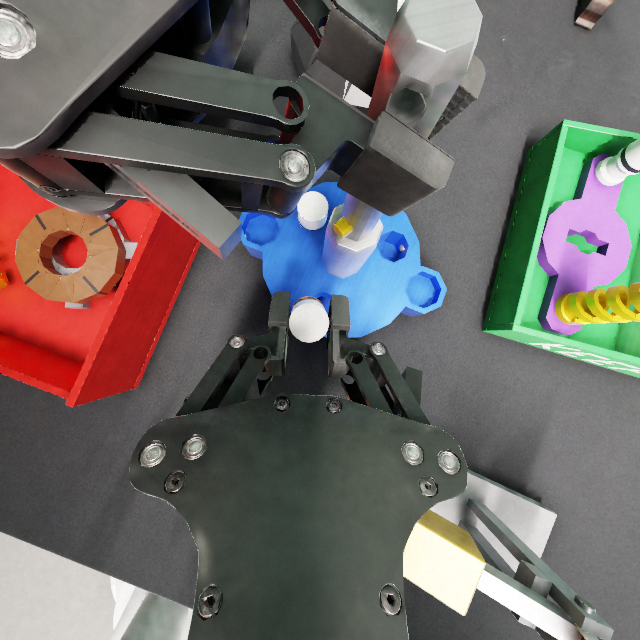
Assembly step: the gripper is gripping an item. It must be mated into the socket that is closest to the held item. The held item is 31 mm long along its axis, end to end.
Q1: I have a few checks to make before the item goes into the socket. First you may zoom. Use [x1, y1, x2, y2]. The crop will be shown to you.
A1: [240, 240, 350, 350]
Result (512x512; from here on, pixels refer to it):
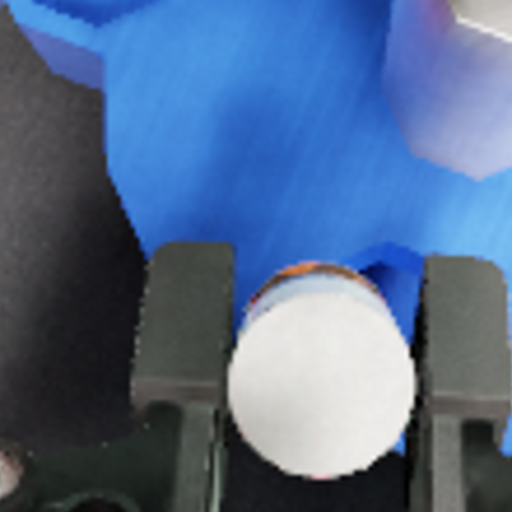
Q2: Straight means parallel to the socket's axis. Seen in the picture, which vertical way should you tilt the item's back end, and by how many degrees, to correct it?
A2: Up, 14°
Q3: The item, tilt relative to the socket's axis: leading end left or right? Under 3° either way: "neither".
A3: neither
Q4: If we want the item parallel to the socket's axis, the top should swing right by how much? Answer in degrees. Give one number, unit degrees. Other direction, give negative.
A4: -1
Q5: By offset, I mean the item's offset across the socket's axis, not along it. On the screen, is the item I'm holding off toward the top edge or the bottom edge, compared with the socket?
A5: bottom
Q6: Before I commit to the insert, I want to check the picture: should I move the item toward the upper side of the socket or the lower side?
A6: Move it toward the upper side in the picture.
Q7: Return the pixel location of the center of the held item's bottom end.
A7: [317, 335]
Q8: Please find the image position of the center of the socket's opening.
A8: [388, 316]
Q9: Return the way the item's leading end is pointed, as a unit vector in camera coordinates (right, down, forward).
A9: [-0.06, -0.18, 0.98]
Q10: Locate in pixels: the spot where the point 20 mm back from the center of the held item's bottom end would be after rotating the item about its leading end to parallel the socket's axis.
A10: [316, 318]
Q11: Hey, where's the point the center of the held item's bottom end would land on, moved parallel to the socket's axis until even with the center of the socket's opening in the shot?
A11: [318, 345]
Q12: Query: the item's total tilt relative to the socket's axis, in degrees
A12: 14
